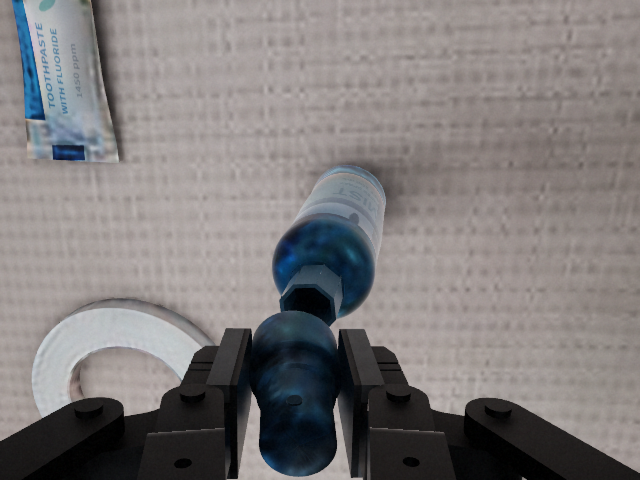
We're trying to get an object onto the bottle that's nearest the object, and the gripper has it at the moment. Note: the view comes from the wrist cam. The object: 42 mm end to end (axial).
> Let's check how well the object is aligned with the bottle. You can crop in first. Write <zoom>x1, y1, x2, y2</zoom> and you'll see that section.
<zoom>140, 210, 410, 480</zoom>
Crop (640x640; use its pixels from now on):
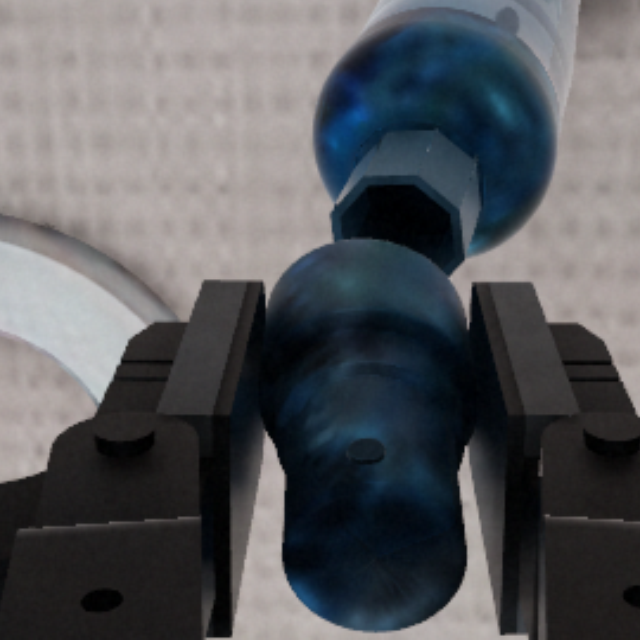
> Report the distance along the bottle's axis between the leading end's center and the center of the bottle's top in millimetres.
19.1 mm
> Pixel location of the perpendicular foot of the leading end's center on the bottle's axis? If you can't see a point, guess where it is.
[369, 307]
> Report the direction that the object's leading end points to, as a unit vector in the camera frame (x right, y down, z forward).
[-0.03, -0.35, 0.94]
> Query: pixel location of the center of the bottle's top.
[397, 238]
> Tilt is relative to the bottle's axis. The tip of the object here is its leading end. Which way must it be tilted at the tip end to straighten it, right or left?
right
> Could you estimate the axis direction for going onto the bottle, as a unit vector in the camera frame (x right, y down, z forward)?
[0.15, -0.32, 0.93]
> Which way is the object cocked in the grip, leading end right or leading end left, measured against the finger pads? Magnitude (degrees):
0 deg
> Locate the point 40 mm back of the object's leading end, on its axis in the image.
[363, 548]
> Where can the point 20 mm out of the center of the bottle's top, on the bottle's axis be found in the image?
[368, 311]
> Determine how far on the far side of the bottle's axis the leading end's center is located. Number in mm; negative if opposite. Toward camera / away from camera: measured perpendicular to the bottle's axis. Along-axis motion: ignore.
2.3
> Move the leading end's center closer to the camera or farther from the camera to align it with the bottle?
closer
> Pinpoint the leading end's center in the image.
[366, 324]
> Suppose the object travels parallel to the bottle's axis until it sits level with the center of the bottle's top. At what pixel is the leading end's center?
[394, 253]
